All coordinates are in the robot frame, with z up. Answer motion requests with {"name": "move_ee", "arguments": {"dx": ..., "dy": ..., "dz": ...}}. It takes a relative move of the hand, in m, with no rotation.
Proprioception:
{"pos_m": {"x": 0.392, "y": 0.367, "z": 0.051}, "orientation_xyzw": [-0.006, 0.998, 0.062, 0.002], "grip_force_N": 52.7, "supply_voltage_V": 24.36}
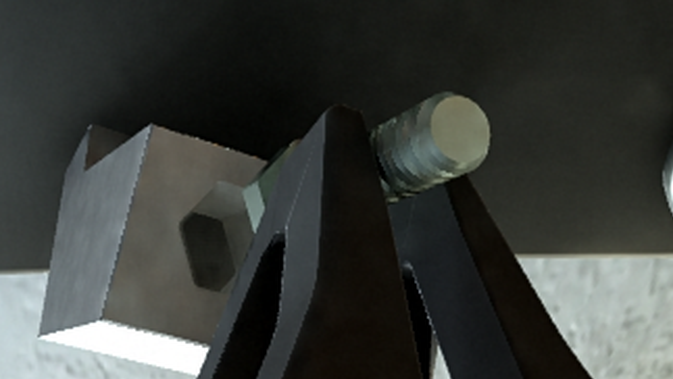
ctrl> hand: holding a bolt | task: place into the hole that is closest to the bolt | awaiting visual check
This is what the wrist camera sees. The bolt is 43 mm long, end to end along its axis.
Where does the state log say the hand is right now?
{"x": 0.392, "y": 0.367, "z": 0.051}
